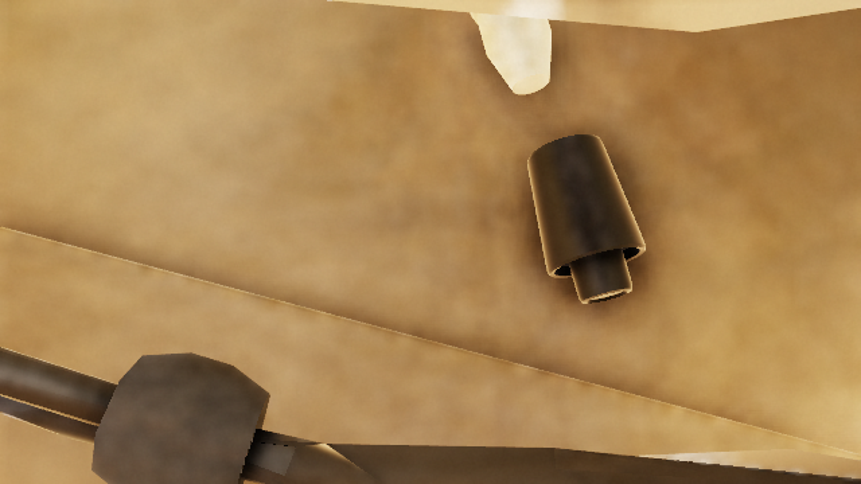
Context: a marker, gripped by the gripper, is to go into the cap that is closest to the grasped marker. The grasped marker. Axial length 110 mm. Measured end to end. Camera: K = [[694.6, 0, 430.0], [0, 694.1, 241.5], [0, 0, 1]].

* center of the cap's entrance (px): (564, 152)
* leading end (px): (530, 84)
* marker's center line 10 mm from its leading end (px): (518, 43)
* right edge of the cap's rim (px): (600, 141)
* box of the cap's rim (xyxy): [528, 135, 600, 168]
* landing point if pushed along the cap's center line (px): (552, 159)
